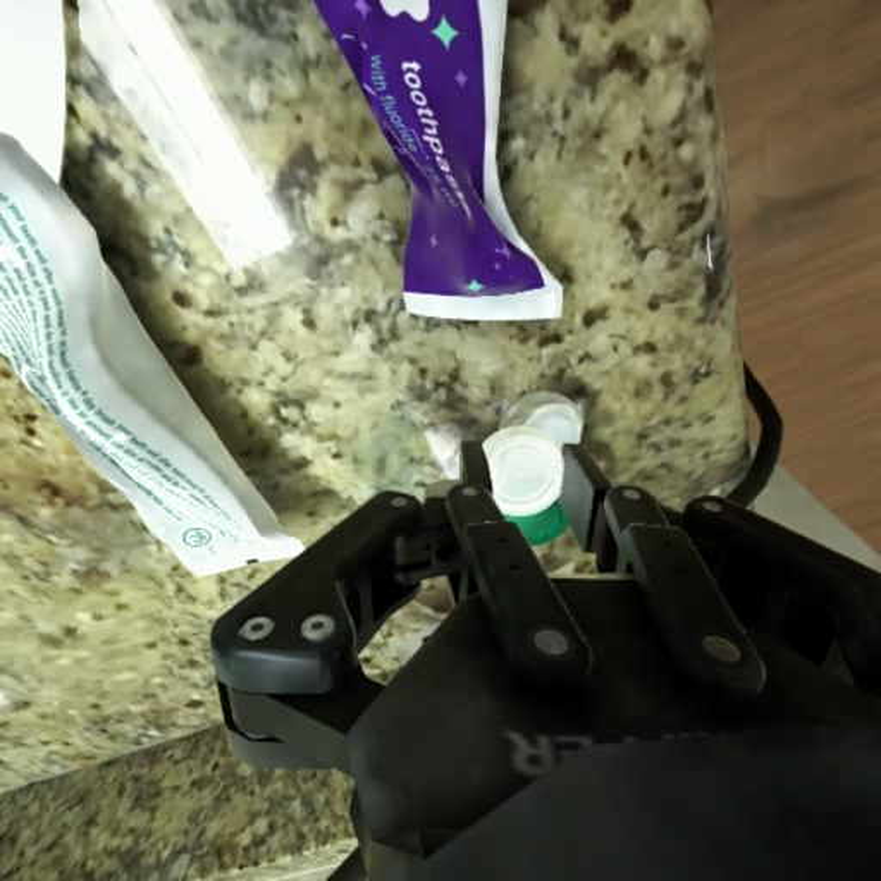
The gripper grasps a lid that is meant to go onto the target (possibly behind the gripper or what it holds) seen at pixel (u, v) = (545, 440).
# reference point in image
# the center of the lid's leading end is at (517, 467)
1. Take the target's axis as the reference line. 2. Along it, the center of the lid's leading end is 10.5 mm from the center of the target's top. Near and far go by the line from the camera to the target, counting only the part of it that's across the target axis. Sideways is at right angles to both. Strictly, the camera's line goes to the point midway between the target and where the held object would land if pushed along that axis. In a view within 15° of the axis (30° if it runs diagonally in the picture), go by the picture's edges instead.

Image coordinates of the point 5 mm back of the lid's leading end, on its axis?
(520, 473)

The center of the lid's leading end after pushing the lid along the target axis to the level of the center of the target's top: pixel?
(512, 451)

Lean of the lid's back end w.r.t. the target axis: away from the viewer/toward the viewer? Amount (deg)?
Toward, 12°

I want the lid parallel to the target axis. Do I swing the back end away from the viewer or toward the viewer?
Away

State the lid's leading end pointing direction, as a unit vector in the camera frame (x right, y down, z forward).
[0.00, -0.36, 0.93]
